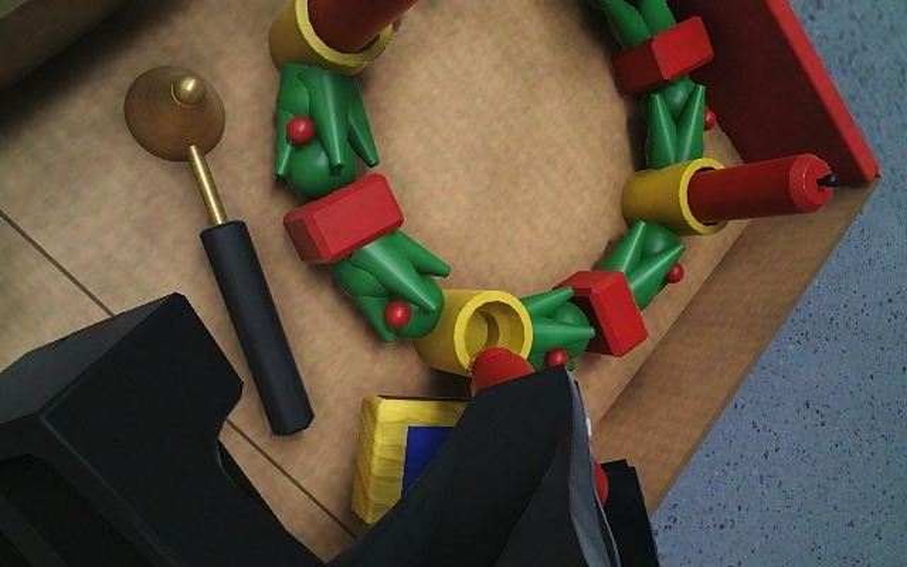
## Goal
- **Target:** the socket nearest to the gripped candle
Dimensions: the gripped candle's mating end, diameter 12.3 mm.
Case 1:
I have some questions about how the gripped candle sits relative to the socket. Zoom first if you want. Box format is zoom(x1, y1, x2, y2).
zoom(340, 220, 580, 460)
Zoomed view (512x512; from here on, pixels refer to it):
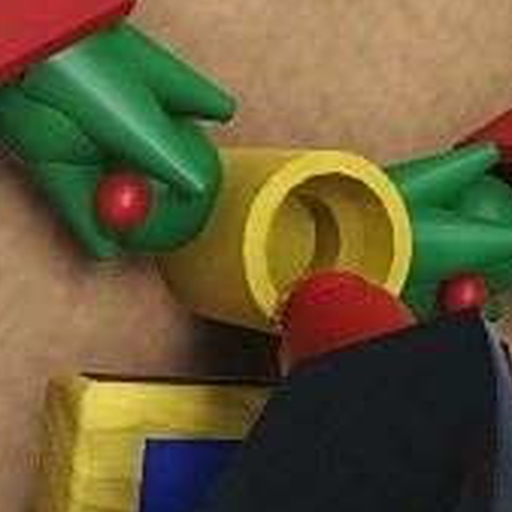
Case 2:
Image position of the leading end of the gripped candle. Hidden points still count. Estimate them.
[328, 312]
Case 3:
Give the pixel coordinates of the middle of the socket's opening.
[331, 247]
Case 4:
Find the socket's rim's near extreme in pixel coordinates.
[265, 235]
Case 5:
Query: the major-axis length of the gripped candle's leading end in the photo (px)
101 px
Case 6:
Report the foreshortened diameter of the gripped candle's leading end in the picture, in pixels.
90 px
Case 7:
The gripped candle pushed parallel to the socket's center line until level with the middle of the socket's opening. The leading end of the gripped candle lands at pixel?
[309, 308]
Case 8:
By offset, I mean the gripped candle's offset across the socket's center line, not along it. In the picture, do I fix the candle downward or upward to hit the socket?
Fix it upward in the picture.
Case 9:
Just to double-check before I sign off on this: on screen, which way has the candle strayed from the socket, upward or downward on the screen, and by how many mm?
Downward, 7.9 mm
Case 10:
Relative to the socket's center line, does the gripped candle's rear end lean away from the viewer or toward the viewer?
toward
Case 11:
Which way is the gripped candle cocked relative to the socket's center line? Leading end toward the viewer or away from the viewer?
away
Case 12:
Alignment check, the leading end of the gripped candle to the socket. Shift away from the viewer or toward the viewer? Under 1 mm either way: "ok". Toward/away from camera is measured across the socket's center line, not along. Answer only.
away
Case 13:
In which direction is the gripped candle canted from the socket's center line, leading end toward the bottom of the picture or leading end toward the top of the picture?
up
